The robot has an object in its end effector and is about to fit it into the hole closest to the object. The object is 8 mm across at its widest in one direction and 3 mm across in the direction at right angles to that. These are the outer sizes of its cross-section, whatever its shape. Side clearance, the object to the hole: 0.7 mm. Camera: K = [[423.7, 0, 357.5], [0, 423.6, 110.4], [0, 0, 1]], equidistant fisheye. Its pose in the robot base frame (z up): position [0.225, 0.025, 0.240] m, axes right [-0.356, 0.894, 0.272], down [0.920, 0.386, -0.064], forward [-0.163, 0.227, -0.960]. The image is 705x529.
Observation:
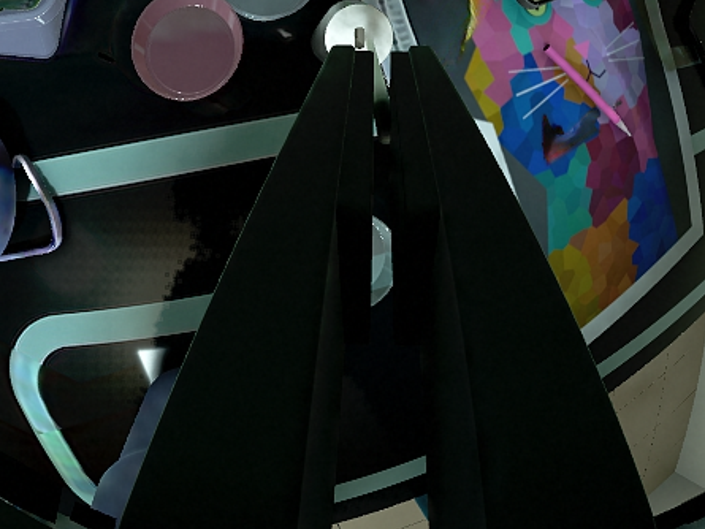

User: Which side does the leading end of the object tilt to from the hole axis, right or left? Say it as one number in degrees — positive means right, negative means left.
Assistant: 7
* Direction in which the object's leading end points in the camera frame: [0.01, -0.25, 0.97]

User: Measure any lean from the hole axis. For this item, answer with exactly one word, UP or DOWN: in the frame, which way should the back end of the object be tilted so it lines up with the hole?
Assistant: DOWN

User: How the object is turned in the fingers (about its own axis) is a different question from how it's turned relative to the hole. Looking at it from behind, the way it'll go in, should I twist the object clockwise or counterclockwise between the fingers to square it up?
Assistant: clockwise

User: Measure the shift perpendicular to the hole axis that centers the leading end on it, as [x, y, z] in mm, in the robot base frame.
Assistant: [-1.2, -5.0, 0.5]
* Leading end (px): [370, 48]

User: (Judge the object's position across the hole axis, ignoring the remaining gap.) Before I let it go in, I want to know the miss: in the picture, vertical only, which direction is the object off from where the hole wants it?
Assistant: Down

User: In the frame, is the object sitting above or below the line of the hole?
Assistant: Below
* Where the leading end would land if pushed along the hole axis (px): [368, 45]

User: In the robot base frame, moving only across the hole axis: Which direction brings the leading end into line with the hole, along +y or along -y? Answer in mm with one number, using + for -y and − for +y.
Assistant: 5.0

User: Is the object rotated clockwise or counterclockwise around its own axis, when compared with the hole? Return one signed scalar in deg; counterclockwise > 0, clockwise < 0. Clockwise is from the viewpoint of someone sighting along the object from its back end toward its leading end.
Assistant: 10

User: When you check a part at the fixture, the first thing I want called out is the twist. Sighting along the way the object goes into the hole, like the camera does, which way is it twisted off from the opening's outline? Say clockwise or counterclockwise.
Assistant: counterclockwise

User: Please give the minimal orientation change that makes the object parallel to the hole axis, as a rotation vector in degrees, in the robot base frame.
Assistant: [-7, 0, 3]
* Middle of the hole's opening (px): [359, 38]

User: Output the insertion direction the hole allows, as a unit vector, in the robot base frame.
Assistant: [-0.40, 0.00, -0.92]
